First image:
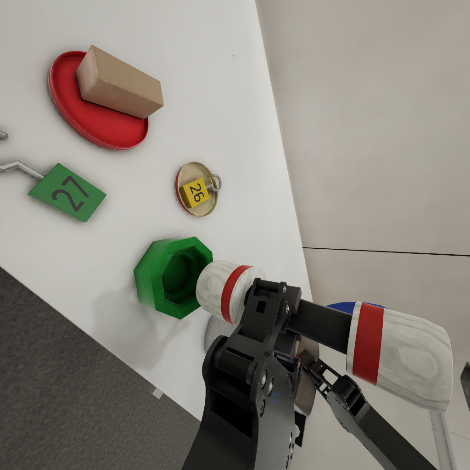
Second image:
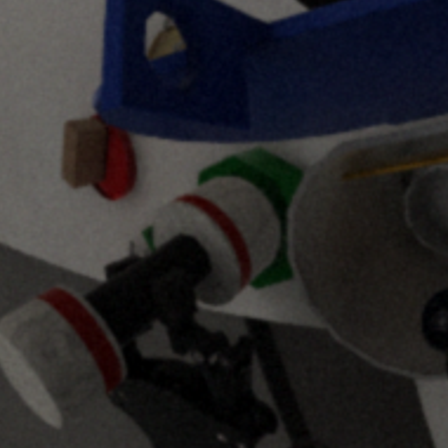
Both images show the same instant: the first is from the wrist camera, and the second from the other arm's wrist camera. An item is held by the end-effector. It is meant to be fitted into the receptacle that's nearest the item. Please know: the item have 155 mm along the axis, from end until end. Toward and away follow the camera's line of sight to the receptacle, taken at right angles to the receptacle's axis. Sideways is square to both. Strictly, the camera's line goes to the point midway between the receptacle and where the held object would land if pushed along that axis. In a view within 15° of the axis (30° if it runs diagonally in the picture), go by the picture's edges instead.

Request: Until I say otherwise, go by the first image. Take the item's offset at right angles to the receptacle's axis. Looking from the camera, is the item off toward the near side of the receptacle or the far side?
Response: Far side

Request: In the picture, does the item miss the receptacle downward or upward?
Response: It misses downward in the picture.

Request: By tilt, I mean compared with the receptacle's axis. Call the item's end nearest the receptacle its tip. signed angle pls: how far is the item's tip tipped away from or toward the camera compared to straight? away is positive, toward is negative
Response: +2°

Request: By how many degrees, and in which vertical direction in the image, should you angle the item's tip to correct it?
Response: 5° down
